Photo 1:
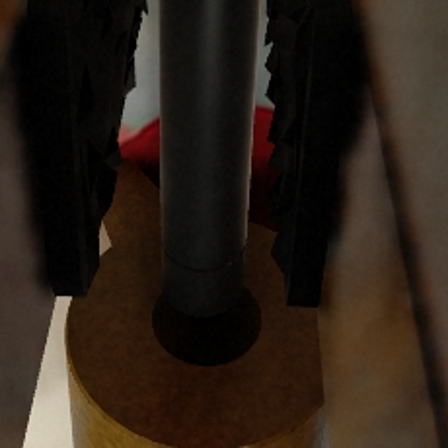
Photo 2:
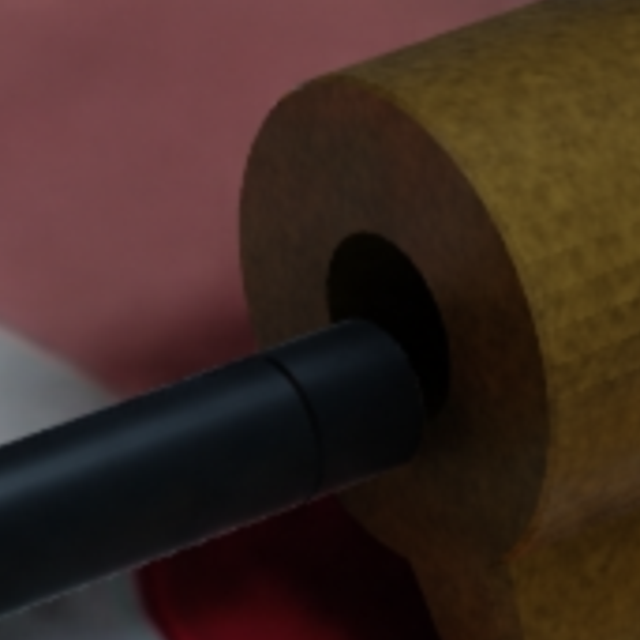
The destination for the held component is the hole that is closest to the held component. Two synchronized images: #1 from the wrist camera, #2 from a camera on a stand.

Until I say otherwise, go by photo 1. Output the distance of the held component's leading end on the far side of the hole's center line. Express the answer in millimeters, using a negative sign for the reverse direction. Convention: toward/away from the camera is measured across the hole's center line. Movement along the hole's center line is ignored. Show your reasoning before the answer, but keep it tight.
Photo 1: leading end at [202, 284], hole at [206, 317]
Photo 2: leading end at [380, 391], hole at [387, 329]
Let g be the gap along the axis, d the offset away from photo 1's camera, and s the offset to the right in photo 1
s ≈ -0.8 mm
In photo 1 it looks 4.3 mm out along the axis: 0.62 g + 0.79 d = 4.3
In photo 2 it looks 4.1 mm across the axis (down is positive): 0.77 d - 0.63 s = 4.1
Solving: g = 1.0 mm, d = 4.7 mm
So: +4.7
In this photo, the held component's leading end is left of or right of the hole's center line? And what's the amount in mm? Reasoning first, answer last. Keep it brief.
Leading end at [202, 284], hole at [206, 317]
Gap along the axis ≈ 1.1 mm
Pushed straight in, it lands at [202, 290]
Its miss has a component of 5.8 px left
Scale that way ≈ 7.14 px/mm
Offset = 5.8 / 7.14 = 0.8 mm
So: Left, 0.8 mm
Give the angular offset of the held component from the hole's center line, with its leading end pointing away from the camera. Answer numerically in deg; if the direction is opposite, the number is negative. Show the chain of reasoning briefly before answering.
If it were straight, the held component would be seen about 40° from end-on
It's seen about 39° from end-on
Its back end leans 40 - 39 = 1° towards the camera, so its leading end points away from the camera
So: +1
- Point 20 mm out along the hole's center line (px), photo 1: [211, 213]
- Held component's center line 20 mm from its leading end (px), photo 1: [205, 183]
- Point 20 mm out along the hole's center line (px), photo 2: [167, 412]
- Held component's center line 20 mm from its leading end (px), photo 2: [162, 471]
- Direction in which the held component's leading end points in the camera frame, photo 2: [0.83, -0.29, 0.47]
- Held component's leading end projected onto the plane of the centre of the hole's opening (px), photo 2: [391, 386]
